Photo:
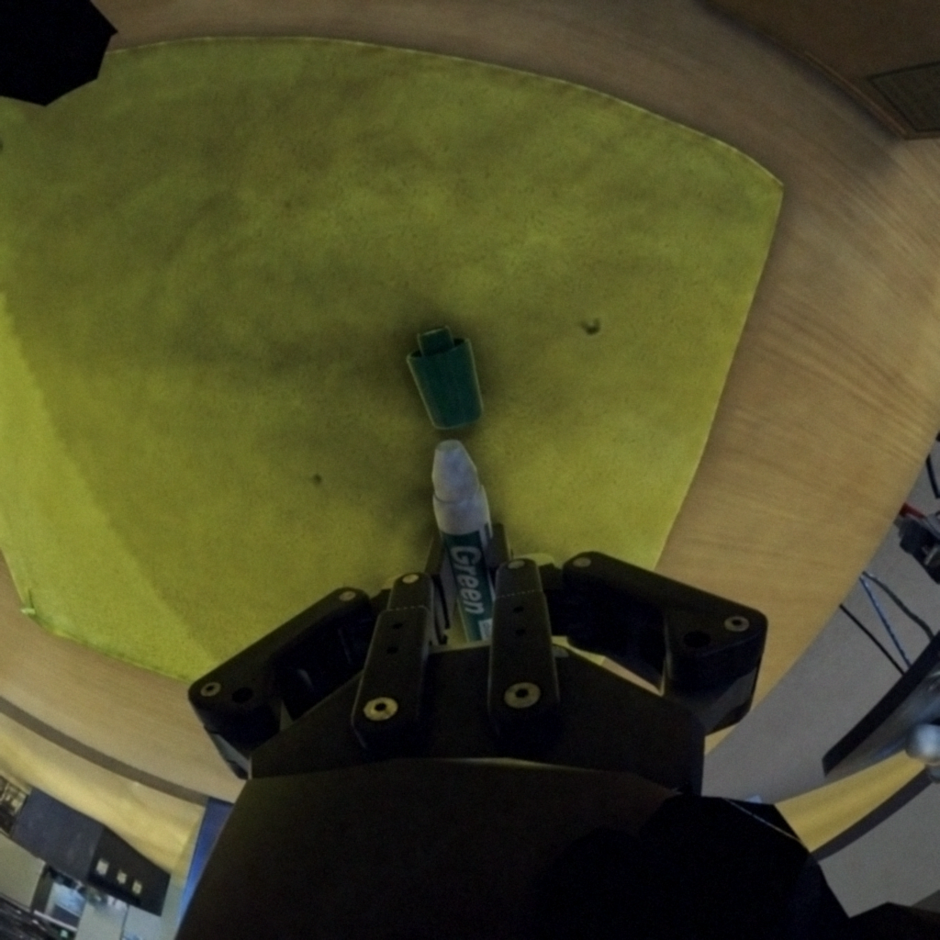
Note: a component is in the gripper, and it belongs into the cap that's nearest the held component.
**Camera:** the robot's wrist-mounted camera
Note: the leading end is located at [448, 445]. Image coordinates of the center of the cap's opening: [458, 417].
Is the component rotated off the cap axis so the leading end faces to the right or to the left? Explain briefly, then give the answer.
Leading end at [448, 445]
50 mm back along its center line: [473, 567]
If it were straight, that would be at [486, 566]
The difference has a component of 12.9 px to the left
At about 2.74 px/mm, that's 12.9 / 2.74 = 4.7 mm
Its back end leans asin(4.7 / 50) = 5° that way, so its leading end points to the right
So: Right

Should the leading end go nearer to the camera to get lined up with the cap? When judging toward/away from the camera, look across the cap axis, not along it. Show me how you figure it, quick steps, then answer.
Leading end at [448, 445], cap at [458, 417]
Gap along the axis ≈ 7.2 mm
Pushed straight in, it lands at [442, 424]
Its miss has a component of 1.7 px nearer to the camera
Scale that way ≈ 1.14 px/mm
Offset = 1.7 / 1.14 = 1.5 mm
So: No

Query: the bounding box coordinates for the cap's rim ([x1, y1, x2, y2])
[435, 407, 481, 428]

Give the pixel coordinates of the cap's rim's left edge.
[435, 424]

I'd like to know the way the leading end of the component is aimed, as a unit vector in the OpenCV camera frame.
[-0.16, -0.86, -0.48]

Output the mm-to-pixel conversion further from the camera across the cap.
1.1
